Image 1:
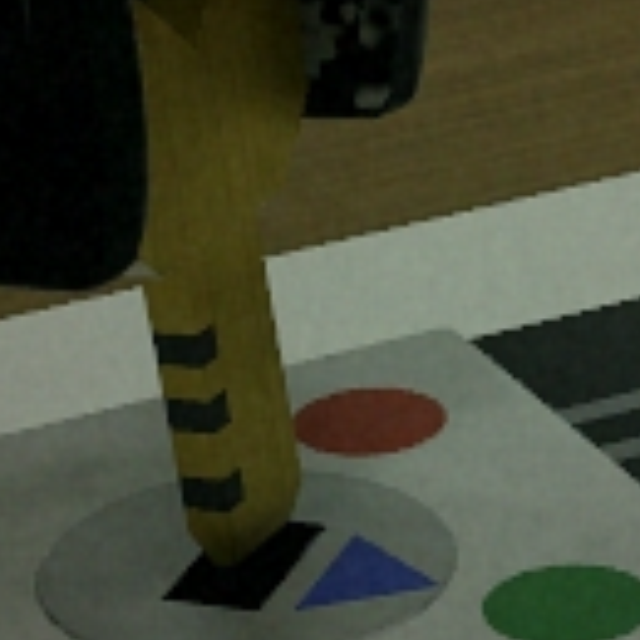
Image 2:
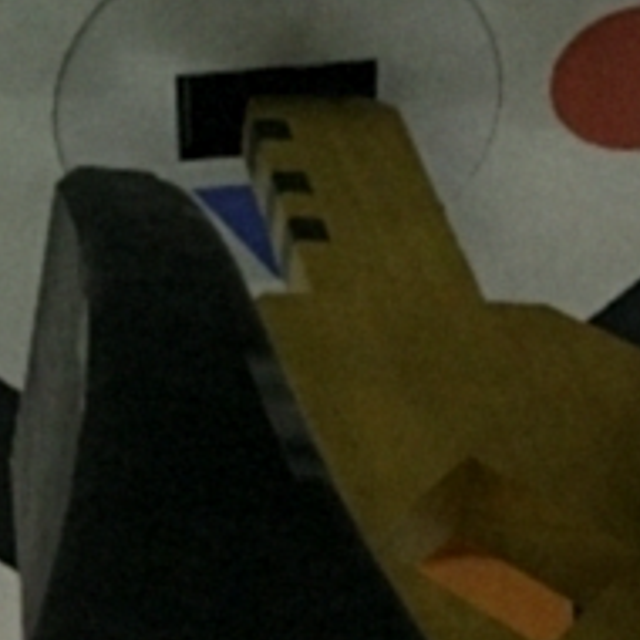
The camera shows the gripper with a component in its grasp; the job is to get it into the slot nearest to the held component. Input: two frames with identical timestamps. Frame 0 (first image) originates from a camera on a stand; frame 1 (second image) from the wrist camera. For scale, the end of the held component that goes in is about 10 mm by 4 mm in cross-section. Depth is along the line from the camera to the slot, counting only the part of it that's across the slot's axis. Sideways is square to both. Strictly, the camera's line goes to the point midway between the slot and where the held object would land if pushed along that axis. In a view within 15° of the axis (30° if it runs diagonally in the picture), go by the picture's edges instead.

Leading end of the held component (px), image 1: [252, 542]
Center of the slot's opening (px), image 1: [246, 562]
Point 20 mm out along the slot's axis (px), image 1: [223, 304]
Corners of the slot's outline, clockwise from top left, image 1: [239, 519], [317, 528], [252, 606], [172, 596]
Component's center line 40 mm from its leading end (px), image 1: [156, 12]
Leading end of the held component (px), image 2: [310, 107]
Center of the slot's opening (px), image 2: [276, 110]
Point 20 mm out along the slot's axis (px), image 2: [342, 315]
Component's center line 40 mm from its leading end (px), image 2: [475, 529]
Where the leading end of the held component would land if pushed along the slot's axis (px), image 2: [309, 103]
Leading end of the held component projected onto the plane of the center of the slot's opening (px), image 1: [253, 547]
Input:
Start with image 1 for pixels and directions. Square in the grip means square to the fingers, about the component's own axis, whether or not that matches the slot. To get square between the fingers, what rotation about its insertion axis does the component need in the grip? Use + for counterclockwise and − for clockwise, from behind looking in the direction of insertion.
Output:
-3°
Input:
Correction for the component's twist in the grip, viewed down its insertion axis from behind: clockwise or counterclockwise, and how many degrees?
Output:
Clockwise 3°
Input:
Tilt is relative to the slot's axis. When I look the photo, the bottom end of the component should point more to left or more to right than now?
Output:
left
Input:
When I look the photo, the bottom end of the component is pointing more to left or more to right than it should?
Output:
right
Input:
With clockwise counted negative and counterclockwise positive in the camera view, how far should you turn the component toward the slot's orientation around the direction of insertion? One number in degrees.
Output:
+8°
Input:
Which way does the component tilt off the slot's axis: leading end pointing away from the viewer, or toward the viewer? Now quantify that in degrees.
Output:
Toward, 2°
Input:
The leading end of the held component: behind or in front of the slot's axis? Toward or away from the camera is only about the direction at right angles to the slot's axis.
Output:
Behind
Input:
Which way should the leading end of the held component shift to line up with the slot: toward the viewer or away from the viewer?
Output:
Toward
